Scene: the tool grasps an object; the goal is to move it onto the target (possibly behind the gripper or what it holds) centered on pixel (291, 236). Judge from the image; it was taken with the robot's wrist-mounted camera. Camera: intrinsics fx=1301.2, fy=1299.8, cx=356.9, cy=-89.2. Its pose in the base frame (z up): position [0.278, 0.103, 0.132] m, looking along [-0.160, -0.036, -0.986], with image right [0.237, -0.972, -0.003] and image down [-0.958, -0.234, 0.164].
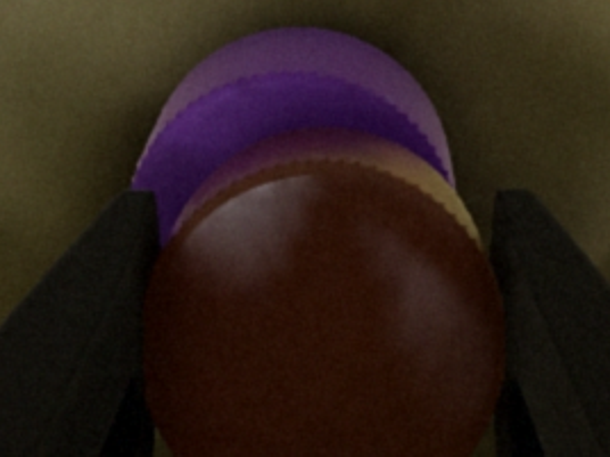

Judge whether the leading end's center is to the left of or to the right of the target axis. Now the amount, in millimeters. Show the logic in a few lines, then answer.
Leading end at [325, 287], target at [291, 236]
Gap along the axis ≈ 3.2 mm
Pushed straight on, it lands at [326, 272]
Its miss has a component of 37.8 px to the right
Scale that way ≈ 10.75 px/mm
Offset = 37.8 / 10.75 = 3.5 mm
Final answer: right, 3.5 mm

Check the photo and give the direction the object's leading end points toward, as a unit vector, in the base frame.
[-0.17, -0.03, -0.98]

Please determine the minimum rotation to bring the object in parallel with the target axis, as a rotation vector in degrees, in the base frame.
[2, -10, 0]

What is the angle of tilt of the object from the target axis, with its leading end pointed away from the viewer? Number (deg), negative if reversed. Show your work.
If it were straight, the object would be seen about 26° from end-on
It's seen about 16° from end-on
Its tail end leans 26 - 16 = 10° toward the viewer, so its leading end points away from the viewer
Final answer: +10

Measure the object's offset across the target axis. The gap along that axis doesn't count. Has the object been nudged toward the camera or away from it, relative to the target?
Away from it

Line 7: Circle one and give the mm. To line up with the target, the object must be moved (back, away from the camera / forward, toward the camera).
Forward, toward the camera, 3.3 mm

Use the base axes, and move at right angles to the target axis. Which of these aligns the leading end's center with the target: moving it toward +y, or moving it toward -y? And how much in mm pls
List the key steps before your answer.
Move to the right ≈ -3.5 mm, along [0.14, -0.99, 0.00]
Move away from the viewer ≈ -3.3 mm, along [-0.99, -0.14, 0.00]
y: -3.5 × -0.99 + -3.3 × -0.14 = 3.9 mm
Final answer: +y, 3.9 mm

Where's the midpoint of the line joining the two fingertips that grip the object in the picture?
[326, 243]

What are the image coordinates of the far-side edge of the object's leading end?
[310, 450]

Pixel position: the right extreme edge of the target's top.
[459, 251]

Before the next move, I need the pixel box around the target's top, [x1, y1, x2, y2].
[124, 74, 458, 390]

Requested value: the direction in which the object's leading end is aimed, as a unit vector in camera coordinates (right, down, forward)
[-0.01, 0.01, 1.00]

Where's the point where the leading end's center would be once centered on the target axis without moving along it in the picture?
[289, 250]
